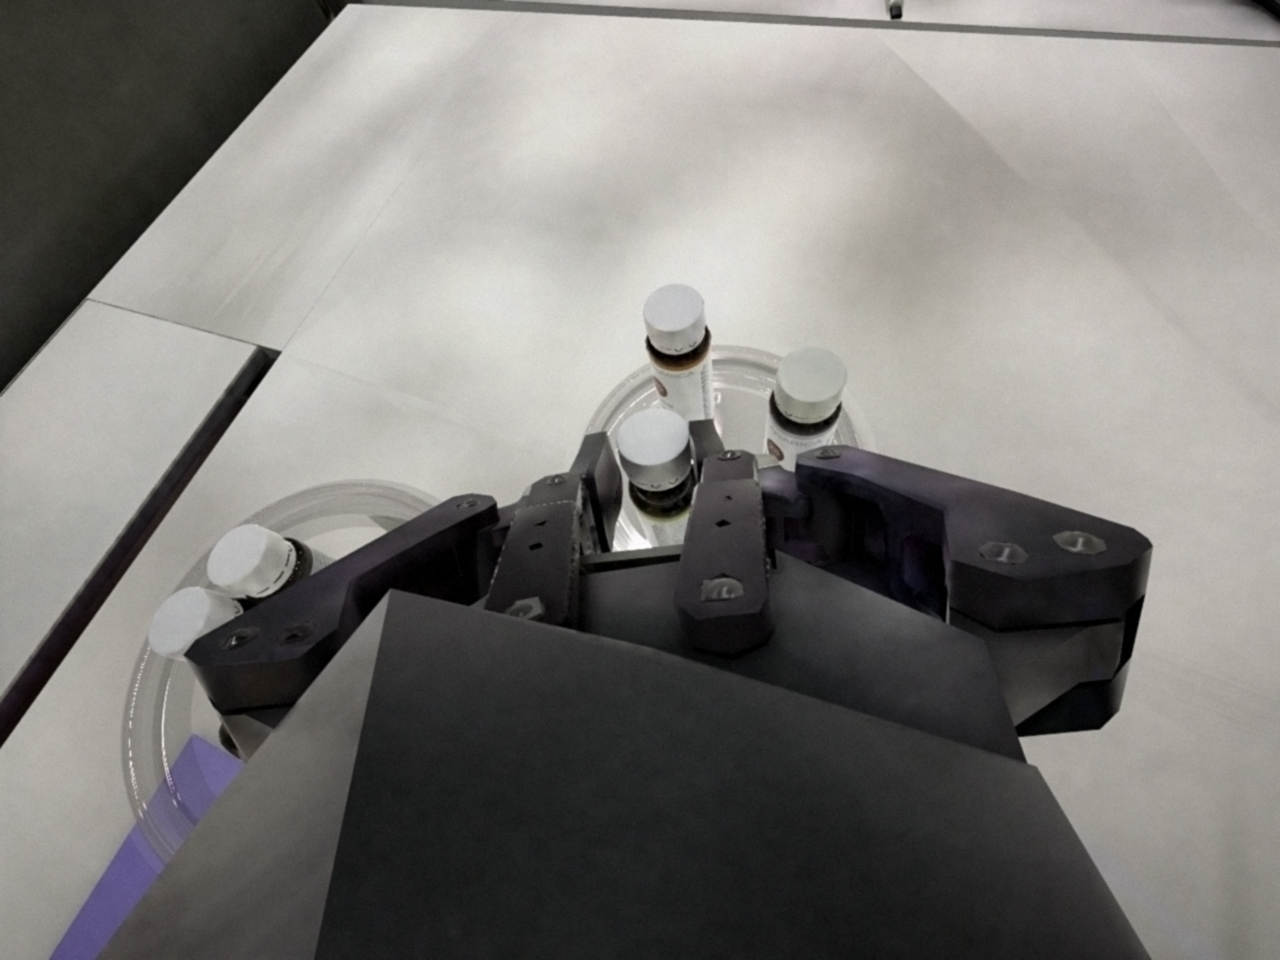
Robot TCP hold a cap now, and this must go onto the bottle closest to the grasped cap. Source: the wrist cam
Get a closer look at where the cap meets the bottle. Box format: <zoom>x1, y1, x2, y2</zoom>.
<zoom>610, 410, 710, 510</zoom>
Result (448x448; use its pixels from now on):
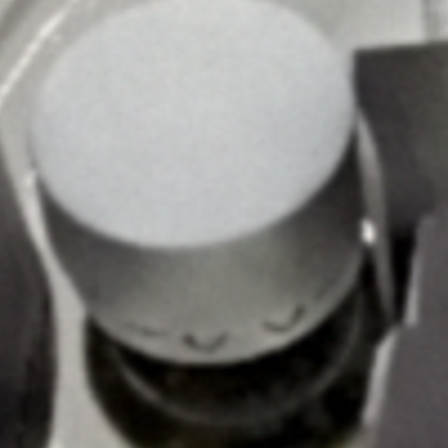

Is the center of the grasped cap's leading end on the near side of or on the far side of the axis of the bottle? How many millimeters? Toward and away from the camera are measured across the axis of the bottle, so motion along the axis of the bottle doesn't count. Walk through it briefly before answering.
Bottom at (215, 238), bottle at (225, 276)
Gap along the axis ≈ 6.6 mm
Pushed straight on, it lands at (226, 279)
Its miss has a component of 2.7 px to the near side
Scale that way ≈ 12.76 px/mm
Offset = 2.7 / 12.76 = 0.2 mm
=> near side, 0.2 mm

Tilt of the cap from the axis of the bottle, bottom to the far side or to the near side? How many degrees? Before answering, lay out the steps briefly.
If it were straight, the cap would be seen about 27° from end-on
It's seen about 37° from end-on
Its top leans 37 - 27 = 10° to the far side, so its bottom points to the near side
=> near side, 10°
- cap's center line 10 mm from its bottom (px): (197, 147)
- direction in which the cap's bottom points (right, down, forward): [0.15, 0.57, 0.81]
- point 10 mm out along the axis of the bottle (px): (207, 214)
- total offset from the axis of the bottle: 0.2 mm
